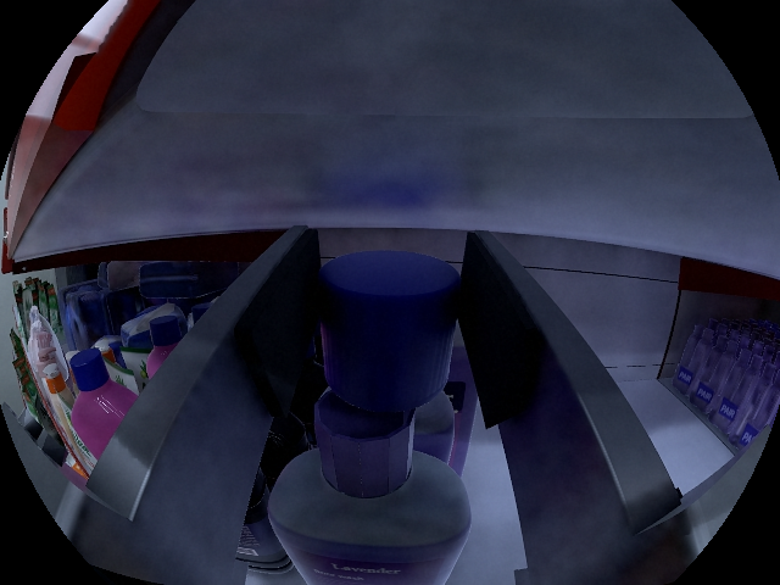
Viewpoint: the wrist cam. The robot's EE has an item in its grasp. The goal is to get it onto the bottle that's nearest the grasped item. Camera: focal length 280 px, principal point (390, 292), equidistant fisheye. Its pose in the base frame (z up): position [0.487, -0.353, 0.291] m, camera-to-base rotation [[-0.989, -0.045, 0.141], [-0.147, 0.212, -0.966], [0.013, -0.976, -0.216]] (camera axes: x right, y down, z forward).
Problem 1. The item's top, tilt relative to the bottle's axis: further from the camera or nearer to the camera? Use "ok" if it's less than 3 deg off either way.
Nearer
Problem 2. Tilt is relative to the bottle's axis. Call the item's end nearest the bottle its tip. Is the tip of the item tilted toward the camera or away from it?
away
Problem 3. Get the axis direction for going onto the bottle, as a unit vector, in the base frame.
[0.00, 0.00, -1.00]
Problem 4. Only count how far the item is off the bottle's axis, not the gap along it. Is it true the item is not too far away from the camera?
No
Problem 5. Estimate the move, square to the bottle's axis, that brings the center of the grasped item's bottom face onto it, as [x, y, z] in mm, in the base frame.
[6.6, 5.4, 0.0]
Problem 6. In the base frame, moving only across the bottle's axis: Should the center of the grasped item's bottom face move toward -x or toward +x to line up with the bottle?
+x
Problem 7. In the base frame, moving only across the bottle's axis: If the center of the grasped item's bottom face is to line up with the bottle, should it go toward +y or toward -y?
+y
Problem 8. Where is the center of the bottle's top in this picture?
(363, 408)
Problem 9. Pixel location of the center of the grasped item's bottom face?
(386, 367)
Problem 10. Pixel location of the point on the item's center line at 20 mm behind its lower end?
(388, 311)
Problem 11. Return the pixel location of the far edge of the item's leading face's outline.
(384, 334)
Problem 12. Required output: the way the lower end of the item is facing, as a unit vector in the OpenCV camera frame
[-0.03, 0.92, 0.40]
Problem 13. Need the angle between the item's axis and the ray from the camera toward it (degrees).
51
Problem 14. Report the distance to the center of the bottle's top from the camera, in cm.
9.3 cm
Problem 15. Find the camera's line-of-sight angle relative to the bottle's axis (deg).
54
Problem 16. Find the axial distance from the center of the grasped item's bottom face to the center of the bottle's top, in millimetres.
13
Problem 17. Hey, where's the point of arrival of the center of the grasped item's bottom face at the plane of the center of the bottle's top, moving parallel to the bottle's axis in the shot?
(386, 401)
